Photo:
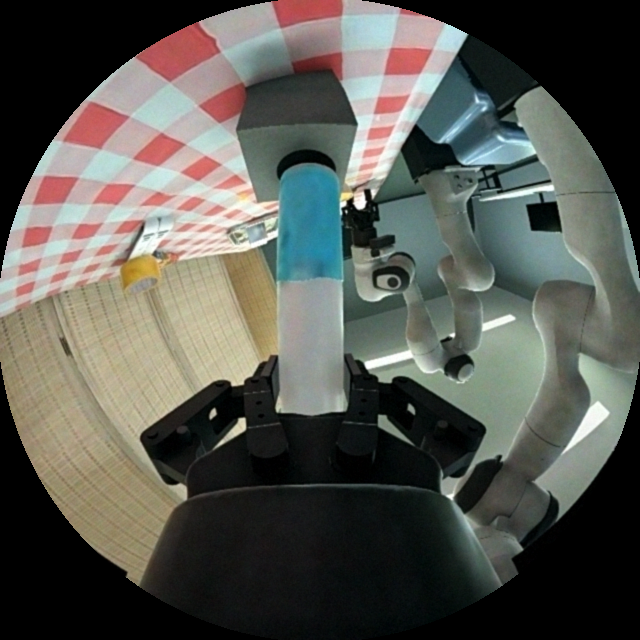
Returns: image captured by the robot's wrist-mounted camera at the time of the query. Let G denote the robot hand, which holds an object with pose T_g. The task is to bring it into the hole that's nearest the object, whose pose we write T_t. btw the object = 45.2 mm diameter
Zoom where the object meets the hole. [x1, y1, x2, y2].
[80, 40, 450, 410]
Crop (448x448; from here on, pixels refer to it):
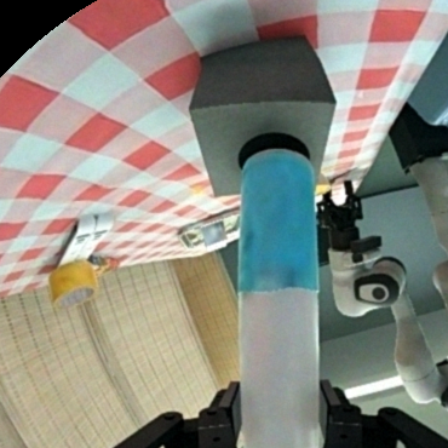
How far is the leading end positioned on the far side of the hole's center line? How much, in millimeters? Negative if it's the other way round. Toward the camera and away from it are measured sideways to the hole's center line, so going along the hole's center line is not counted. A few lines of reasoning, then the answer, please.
Leading end at (277, 167), hole at (273, 158)
Gap along the axis ≈ 3.5 mm
Pushed straight in, it lands at (277, 163)
Its miss has a component of 5.3 px away from the camera
Scale that way ≈ 1.02 px/mm
Offset = 5.3 / 1.02 = 5.2 mm
Final answer: 5.2
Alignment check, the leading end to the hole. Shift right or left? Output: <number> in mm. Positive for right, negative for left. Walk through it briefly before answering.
Leading end at (277, 167), hole at (273, 158)
Gap along the axis ≈ 3.5 mm
Pushed straight in, it lands at (277, 163)
Its miss has a component of 3.4 px right
Scale that way ≈ 1.56 px/mm
Offset = 3.4 / 1.56 = 2.2 mm
Final answer: -2.2
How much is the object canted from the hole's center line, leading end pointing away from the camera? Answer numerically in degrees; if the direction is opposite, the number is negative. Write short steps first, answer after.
Leading end at (277, 167)
50 mm back along its center line: (277, 235)
If it were straight, that would be at (282, 230)
The difference has a component of 5.1 px away from the camera
At about 0.84 px/mm, that's 5.1 / 0.84 = 6.1 mm
Its tail end leans asin(6.1 / 50) = 7° that way, so its leading end points towards the camera
Final answer: -7
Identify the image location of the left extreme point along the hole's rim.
(237, 162)
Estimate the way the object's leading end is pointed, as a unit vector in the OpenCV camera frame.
[-0.02, -1.00, 0.00]
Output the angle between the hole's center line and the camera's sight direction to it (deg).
45
